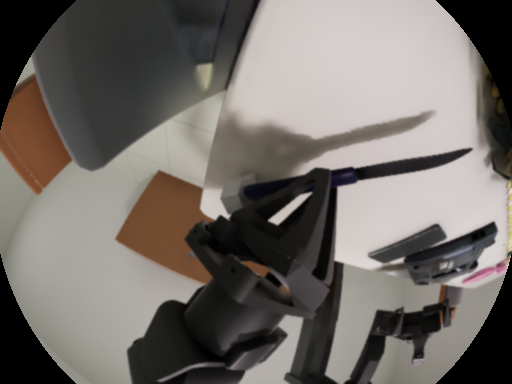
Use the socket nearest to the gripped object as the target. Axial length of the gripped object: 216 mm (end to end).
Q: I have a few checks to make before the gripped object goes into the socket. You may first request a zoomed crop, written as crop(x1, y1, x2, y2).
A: crop(220, 140, 320, 240)
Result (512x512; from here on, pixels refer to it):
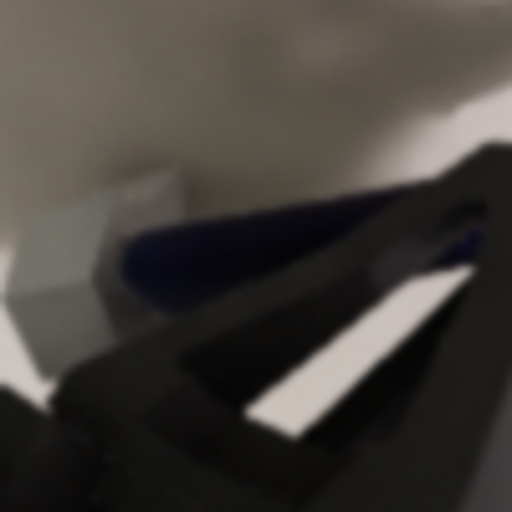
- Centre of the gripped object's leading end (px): (137, 283)
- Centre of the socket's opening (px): (153, 283)
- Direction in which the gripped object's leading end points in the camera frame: [-0.78, 0.15, 0.60]
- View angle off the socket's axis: 54.7°
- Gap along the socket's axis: 1.2 mm
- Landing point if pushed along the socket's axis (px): (132, 284)
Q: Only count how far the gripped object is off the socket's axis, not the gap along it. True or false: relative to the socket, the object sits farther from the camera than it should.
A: False
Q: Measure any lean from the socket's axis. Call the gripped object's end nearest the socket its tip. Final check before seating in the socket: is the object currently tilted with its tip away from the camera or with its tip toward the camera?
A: It is tilted with its tip 4.0° away from the camera.
